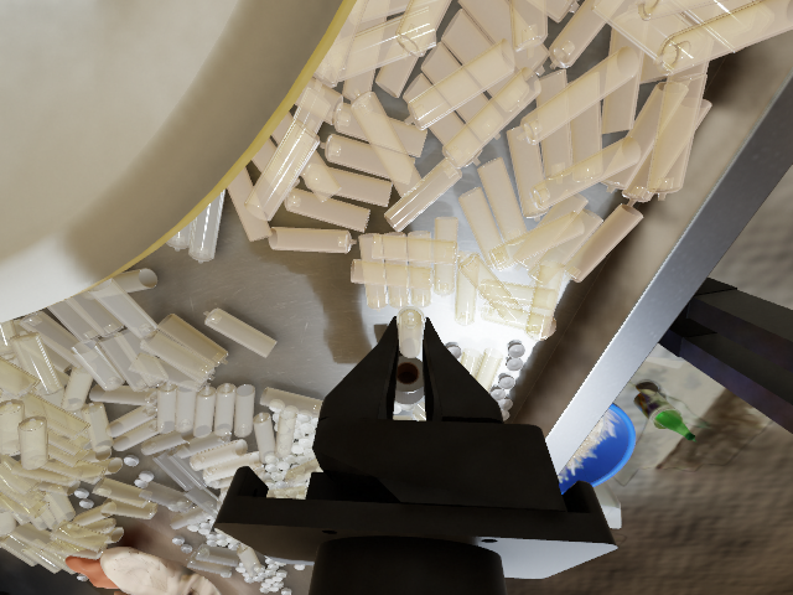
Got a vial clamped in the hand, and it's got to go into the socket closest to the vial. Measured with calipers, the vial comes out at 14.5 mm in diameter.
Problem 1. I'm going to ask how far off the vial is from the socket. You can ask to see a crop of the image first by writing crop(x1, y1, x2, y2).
crop(330, 260, 490, 420)
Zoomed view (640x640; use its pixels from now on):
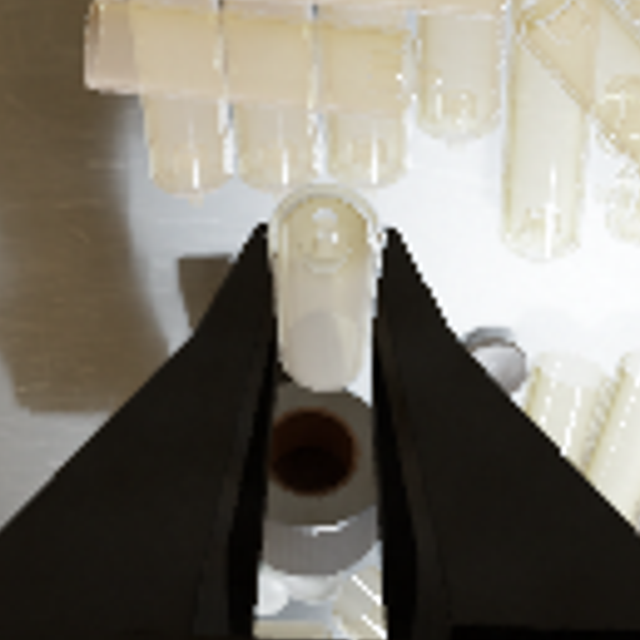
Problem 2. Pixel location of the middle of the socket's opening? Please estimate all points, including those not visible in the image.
(310, 451)
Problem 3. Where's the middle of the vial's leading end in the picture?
(324, 347)
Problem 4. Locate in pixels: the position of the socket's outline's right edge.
(354, 452)
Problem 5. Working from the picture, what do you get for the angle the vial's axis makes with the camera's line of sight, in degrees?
17 degrees
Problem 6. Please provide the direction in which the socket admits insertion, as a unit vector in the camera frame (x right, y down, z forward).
[0.02, 0.67, 0.75]
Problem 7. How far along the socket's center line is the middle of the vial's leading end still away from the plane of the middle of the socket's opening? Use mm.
22.3 mm
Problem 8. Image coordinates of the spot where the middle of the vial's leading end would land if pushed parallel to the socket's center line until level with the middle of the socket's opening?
(321, 416)
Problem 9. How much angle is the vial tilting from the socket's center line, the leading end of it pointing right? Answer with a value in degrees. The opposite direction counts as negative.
+1
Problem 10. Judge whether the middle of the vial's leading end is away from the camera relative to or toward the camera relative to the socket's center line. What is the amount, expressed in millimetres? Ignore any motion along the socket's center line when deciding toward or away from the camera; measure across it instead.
away, 6.7 mm
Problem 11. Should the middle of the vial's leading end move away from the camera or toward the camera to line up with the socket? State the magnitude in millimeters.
toward, 6.7 mm
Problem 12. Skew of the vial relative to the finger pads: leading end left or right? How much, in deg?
0 degrees
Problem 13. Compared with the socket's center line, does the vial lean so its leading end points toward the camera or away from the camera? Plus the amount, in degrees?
away, 16 degrees
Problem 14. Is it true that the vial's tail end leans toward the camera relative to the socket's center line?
yes
